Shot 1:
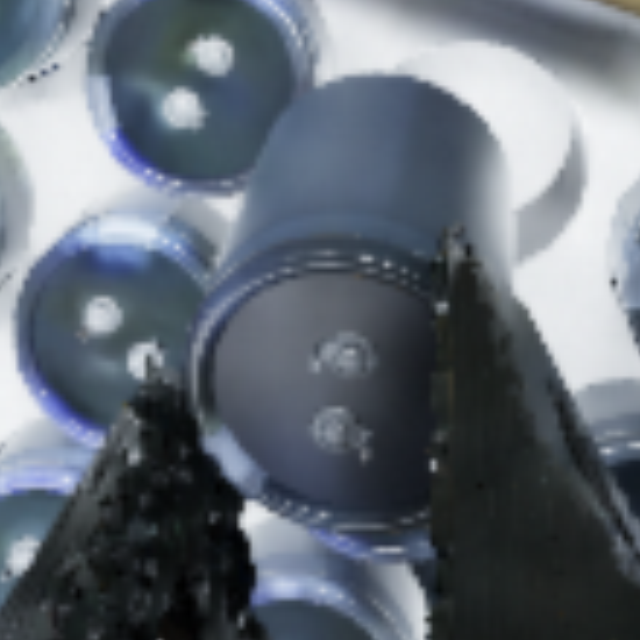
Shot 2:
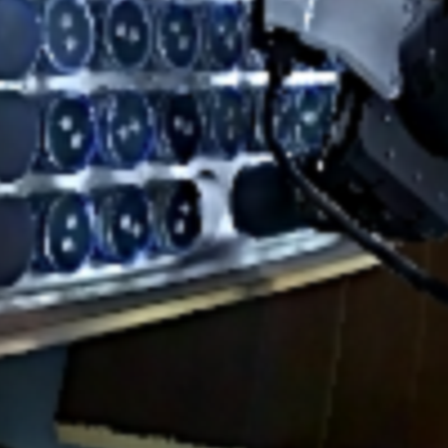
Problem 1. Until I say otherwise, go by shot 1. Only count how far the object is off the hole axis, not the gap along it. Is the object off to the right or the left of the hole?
It's off to the left.
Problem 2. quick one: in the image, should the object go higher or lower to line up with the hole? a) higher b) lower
b
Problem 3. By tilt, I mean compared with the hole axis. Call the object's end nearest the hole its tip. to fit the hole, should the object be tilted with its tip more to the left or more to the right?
left
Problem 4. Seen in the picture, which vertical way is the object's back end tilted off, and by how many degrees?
Down, 13.5°
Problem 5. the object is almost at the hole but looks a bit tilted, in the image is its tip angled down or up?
its tip is angled up.
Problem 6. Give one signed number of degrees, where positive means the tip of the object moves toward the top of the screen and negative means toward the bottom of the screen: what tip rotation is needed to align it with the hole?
-13.5
